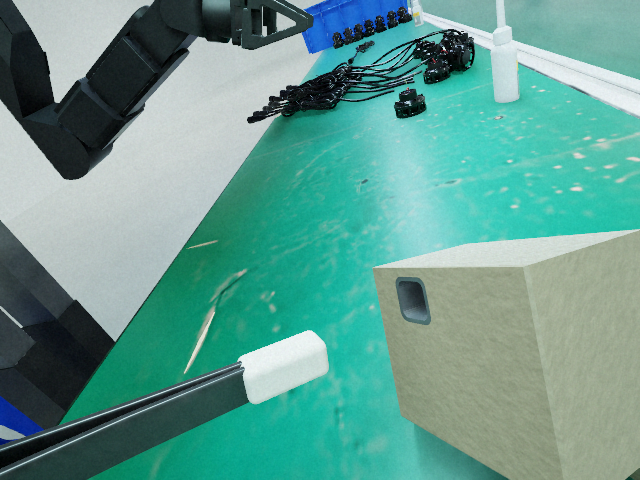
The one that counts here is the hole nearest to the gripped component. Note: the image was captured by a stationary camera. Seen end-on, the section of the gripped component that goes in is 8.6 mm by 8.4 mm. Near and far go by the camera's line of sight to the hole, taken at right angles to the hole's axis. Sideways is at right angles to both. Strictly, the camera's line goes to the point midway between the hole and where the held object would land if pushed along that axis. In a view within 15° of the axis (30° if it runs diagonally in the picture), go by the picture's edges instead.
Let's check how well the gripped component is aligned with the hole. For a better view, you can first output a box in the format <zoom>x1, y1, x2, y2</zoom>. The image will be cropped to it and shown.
<zoom>120, 130, 470, 480</zoom>
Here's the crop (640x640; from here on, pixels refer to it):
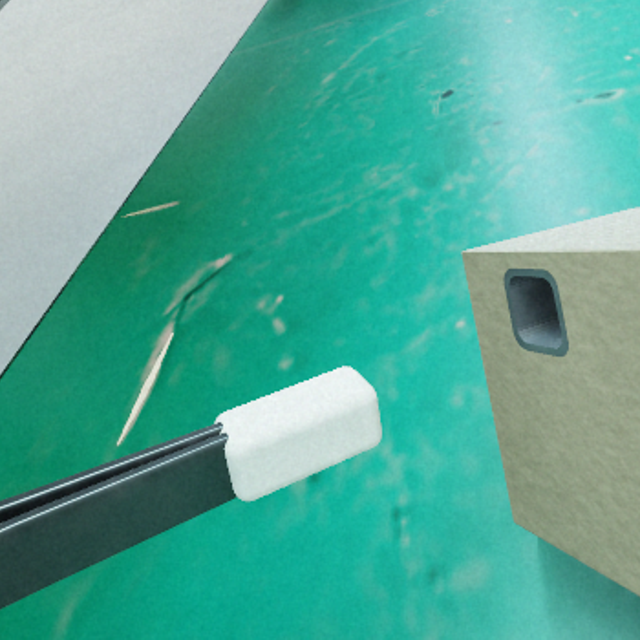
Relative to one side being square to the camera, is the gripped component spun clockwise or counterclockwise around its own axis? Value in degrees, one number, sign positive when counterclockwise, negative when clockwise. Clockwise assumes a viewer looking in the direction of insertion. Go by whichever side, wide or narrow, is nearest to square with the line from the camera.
-35.9
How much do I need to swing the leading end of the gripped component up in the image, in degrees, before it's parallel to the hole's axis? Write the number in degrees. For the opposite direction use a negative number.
-3.5
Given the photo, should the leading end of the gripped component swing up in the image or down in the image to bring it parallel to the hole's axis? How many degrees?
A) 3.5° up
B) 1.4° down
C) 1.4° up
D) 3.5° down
D
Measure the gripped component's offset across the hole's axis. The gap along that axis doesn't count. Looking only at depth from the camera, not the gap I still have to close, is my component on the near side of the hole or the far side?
It's on the near side.
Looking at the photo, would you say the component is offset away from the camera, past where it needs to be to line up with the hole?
No
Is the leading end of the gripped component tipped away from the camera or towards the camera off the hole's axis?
towards
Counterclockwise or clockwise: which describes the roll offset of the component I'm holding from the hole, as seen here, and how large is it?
Clockwise, 16.7°.
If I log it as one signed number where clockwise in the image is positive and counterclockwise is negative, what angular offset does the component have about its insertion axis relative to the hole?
16.7°
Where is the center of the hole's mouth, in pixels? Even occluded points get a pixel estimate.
(534,311)
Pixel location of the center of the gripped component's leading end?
(369,401)
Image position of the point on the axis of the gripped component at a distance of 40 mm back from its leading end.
(28,542)
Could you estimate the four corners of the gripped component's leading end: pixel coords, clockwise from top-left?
(350,358), (380,387), (388,446), (359,413)
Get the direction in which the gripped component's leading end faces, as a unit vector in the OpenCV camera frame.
[0.89, -0.25, 0.39]
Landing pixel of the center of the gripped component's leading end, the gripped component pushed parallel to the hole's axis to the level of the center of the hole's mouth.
(556,338)
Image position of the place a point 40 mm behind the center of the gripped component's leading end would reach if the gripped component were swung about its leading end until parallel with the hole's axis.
(20,519)
